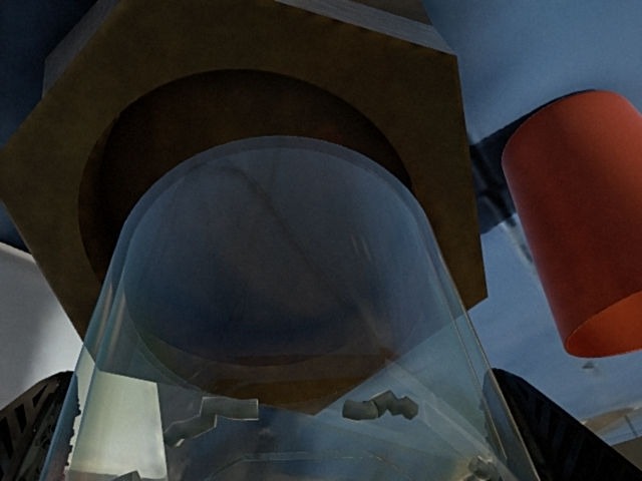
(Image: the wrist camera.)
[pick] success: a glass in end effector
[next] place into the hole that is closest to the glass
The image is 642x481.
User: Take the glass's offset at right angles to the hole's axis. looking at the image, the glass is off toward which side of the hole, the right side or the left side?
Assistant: the right side

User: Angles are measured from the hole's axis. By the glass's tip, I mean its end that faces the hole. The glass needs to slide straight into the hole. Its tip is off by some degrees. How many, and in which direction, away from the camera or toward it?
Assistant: 3 degrees, away from the camera.

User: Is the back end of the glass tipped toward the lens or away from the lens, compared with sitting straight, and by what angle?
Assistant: Toward the lens, 3°

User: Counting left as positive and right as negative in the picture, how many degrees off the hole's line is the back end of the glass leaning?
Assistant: -6°

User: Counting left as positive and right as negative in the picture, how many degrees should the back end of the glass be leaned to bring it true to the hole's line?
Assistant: 6°

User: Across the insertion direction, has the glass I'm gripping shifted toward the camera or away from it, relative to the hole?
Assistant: It has shifted away from the camera.
